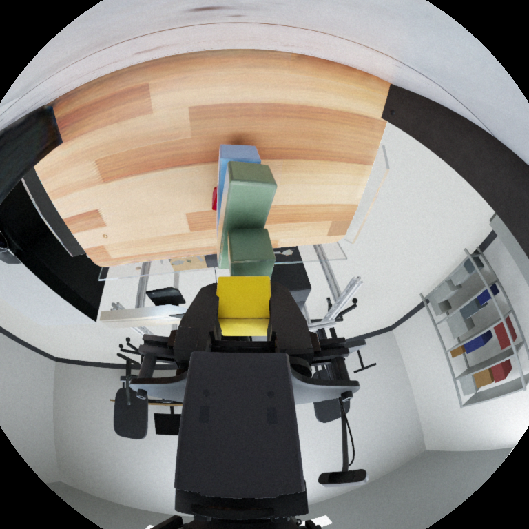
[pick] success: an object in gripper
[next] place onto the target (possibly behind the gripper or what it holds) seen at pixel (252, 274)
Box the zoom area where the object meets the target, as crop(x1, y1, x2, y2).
crop(170, 230, 300, 360)
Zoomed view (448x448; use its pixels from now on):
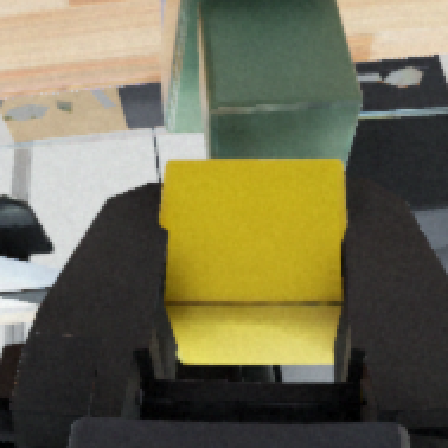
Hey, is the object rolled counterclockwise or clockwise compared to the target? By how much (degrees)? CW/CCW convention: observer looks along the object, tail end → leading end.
5° counterclockwise
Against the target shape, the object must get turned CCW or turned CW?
CW
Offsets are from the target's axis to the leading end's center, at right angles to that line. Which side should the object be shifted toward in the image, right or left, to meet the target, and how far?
Right, 6 mm
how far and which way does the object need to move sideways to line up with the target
6 mm right
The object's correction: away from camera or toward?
Away from the camera.
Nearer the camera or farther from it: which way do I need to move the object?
Farther from it.
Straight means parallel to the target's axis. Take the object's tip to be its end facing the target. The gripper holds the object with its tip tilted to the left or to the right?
The tip is tilted to the right.
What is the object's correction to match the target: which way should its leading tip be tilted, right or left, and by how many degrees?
Left, 8 degrees
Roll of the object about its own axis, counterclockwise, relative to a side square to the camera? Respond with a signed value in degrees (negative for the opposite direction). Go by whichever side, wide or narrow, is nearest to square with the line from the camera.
3
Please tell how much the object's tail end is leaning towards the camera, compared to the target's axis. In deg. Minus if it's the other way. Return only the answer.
1
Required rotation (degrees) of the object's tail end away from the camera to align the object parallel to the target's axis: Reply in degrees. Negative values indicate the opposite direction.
1
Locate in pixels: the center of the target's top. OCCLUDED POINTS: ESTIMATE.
[282, 152]
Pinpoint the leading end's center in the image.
[257, 202]
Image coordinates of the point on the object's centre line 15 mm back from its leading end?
[256, 277]
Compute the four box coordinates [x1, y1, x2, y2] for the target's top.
[208, 100, 366, 197]
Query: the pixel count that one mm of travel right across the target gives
5.1
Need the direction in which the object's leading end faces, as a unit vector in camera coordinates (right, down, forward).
[-0.03, -0.79, 0.61]
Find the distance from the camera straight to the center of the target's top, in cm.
14.3 cm
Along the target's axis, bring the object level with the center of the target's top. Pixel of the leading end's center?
[250, 146]
